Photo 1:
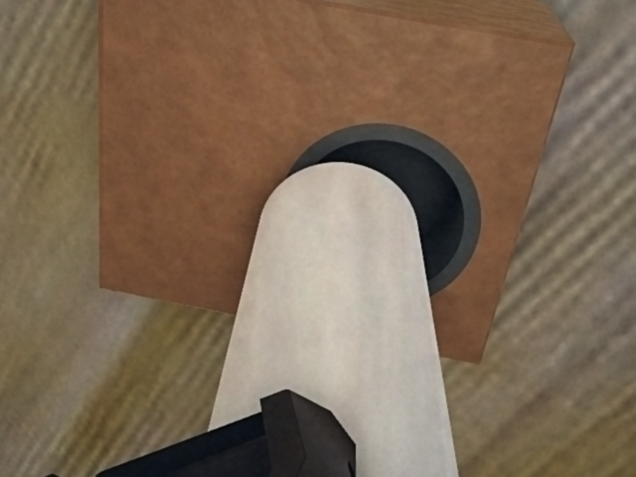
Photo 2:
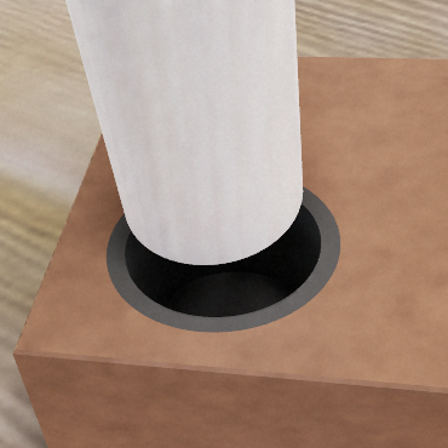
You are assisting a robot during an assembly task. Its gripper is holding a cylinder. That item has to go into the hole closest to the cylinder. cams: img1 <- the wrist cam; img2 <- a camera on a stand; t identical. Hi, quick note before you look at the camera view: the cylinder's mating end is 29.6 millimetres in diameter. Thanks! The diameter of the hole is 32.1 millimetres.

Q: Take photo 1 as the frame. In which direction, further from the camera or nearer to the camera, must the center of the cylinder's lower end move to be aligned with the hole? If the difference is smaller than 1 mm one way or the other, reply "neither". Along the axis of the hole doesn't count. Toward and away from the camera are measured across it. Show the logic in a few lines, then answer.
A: Photo 1: leading end at [338, 235], hole at [377, 220]
Photo 2: leading end at [212, 196], hole at [221, 244]
Let g be the gap along the axis, d the offset away from photo 1's camera, and s the offset to the right in photo 1
s ≈ -6.6 mm
In photo 1 it looks 4.0 mm out along the axis: 0.43 g + 0.9 d + 0.05 s = 4.0
In photo 2 it looks 8.1 mm out along the axis: 0.73 g + 0.19 d - 0.66 s = 8.1
Solving: g = 4.4 mm, d = 2.7 mm
Answer: nearer

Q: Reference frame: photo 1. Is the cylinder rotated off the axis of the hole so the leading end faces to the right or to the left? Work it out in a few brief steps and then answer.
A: Leading end at [338, 235]
30 mm back along its center line: [334, 328]
If it were straight, that would be at [312, 324]
The difference has a component of 22.2 px to the right
At about 6.65 px/mm, that's 22.2 / 6.65 = 3.3 mm
Its tail end leans asin(3.3 / 30) = 6° that way, so its leading end points to the left
Answer: left

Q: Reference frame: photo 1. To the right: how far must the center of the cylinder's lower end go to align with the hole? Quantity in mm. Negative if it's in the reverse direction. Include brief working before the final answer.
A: Leading end at [338, 235], hole at [377, 220]
Gap along the axis ≈ 4.4 mm
Pushed straight in, it lands at [341, 225]
Its miss has a component of 34.8 px to the left
Scale that way ≈ 5.27 px/mm
Offset = 34.8 / 5.27 = 6.6 mm
Answer: 6.6
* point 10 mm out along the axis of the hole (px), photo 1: [373, 244]
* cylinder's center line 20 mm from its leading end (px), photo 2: [198, 102]
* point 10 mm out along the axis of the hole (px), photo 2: [217, 197]
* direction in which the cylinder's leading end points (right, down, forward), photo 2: [0.14, 0.55, 0.82]
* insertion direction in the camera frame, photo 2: [0.11, 0.64, 0.76]
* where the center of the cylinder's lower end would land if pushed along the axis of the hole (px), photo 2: [214, 215]

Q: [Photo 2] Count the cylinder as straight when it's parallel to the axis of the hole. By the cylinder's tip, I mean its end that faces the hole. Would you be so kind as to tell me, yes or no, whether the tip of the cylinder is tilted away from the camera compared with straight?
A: Yes

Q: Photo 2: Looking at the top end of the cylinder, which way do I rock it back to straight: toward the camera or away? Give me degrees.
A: Away from the camera, 6°

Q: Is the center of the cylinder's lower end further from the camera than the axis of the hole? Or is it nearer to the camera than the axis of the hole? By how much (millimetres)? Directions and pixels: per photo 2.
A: 7.1 mm further

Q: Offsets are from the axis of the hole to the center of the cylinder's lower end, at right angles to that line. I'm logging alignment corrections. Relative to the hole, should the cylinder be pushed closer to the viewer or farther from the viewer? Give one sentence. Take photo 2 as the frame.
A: It should be pushed closer to the viewer.
